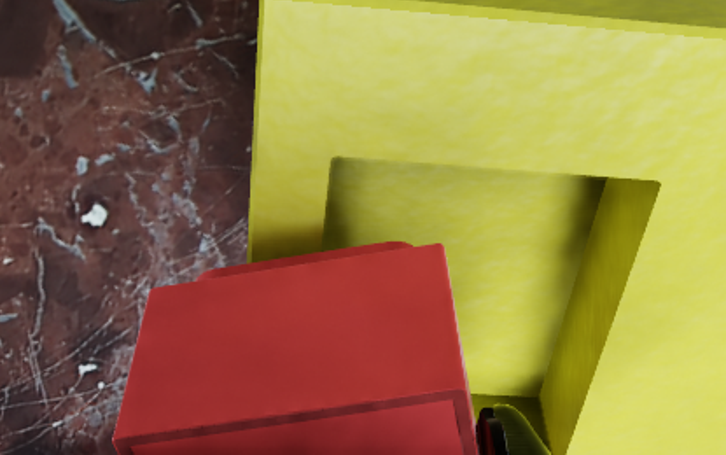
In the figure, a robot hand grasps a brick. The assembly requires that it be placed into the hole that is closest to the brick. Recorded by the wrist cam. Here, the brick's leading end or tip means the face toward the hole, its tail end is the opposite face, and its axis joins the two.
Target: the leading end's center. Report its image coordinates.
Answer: (338, 378)
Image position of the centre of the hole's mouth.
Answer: (459, 339)
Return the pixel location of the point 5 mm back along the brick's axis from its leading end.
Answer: (338, 411)
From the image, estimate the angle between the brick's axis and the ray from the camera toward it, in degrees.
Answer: 50
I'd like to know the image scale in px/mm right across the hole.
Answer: 8.1
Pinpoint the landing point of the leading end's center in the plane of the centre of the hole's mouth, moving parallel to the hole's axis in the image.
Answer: (338, 365)
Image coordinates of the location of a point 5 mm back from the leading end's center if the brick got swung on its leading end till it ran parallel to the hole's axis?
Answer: (338, 411)
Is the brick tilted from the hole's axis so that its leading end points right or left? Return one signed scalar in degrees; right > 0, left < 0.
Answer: 0
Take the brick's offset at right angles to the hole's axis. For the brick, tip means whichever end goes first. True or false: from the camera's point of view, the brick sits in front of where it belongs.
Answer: False
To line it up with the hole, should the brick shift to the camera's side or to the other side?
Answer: the camera's side
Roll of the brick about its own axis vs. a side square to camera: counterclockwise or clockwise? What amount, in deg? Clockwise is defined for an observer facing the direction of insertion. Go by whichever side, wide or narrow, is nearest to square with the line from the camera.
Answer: 11° counterclockwise
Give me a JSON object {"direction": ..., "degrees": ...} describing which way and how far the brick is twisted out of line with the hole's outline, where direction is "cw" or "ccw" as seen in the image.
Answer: {"direction": "ccw", "degrees": 16}
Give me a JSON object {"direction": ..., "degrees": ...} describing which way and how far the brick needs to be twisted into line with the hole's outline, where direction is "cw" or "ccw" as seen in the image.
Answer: {"direction": "cw", "degrees": 16}
